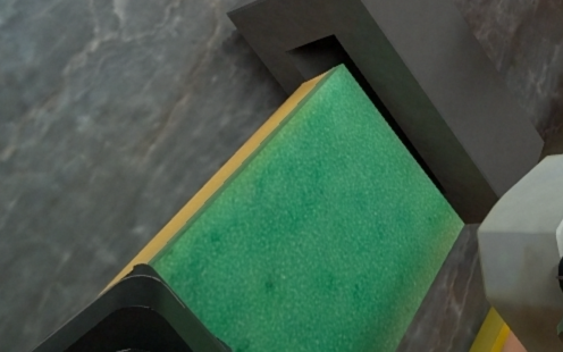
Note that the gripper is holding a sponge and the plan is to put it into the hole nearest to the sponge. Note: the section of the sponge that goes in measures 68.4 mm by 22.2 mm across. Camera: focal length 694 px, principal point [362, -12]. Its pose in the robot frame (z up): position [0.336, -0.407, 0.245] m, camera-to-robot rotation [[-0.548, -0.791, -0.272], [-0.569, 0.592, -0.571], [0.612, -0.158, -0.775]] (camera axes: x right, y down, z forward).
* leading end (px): [383, 151]
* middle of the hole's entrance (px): [367, 122]
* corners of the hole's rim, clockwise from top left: [283, 50], [333, 34], [448, 193], [395, 199]
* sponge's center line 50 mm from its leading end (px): [299, 267]
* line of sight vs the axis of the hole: 52.7°
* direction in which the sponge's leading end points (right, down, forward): [0.50, -0.49, 0.71]
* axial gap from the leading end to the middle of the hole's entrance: 5 mm
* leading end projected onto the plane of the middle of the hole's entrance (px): [389, 141]
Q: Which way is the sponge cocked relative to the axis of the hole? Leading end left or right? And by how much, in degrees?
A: right, 5.2°
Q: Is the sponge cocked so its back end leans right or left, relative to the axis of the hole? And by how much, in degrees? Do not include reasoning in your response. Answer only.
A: left, 5.2°
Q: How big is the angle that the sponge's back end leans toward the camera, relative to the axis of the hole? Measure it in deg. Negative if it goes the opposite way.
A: +0.4
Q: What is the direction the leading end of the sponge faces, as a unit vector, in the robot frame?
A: [-0.08, -0.98, -0.16]
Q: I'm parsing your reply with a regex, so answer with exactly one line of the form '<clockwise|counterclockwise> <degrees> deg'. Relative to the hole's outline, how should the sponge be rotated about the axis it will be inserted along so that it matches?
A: clockwise 7.0 deg
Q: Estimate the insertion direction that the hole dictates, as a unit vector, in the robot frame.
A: [0.00, -0.98, -0.21]
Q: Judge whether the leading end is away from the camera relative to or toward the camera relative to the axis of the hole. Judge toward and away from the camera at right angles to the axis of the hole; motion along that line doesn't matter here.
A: away
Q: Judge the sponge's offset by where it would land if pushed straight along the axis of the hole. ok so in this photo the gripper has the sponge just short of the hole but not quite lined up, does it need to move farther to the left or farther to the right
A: farther to the left
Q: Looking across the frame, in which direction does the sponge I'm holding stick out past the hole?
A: To the right.
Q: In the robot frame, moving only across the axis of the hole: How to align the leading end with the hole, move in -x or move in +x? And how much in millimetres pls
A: +x, 9 mm
